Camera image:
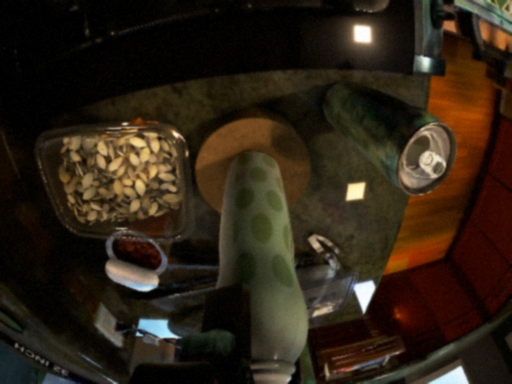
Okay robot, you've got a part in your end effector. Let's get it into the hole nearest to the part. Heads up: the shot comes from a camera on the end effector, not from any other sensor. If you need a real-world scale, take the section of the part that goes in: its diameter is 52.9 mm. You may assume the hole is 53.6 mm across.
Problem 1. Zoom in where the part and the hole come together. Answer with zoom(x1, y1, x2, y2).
zoom(150, 130, 400, 380)
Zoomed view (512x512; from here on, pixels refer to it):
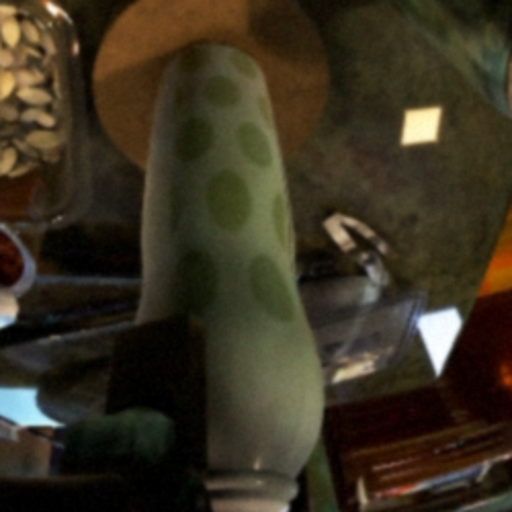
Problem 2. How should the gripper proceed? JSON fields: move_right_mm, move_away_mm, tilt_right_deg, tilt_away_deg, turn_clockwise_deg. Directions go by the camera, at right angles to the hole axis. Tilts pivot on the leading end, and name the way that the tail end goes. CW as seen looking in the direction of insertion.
{"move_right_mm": -0.2, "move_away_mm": 3.2, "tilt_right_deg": 3, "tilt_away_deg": -2, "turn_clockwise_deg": 0}
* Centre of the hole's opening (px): (212, 92)
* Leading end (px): (212, 90)
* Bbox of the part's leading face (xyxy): [159, 42, 265, 134]
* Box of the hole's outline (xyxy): [158, 42, 265, 137]
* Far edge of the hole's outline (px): (217, 137)
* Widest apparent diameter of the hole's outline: 107 px
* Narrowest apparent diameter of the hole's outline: 94 px
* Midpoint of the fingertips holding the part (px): (215, 364)
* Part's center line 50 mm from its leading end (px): (214, 152)
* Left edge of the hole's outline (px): (159, 99)
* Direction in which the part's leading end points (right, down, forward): [-0.02, -0.56, 0.83]
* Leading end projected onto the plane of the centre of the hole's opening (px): (211, 86)
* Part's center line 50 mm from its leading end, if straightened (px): (219, 148)
